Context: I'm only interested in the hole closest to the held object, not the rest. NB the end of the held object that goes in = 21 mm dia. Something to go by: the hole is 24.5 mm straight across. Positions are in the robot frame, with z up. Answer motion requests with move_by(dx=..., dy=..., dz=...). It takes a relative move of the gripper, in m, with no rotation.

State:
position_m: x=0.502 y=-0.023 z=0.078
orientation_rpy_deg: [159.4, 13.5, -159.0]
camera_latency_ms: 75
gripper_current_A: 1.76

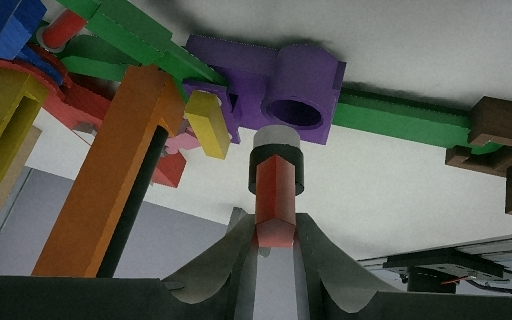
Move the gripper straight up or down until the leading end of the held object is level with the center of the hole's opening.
move_by(dx=0.000, dy=0.000, dz=-0.013)

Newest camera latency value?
75 ms
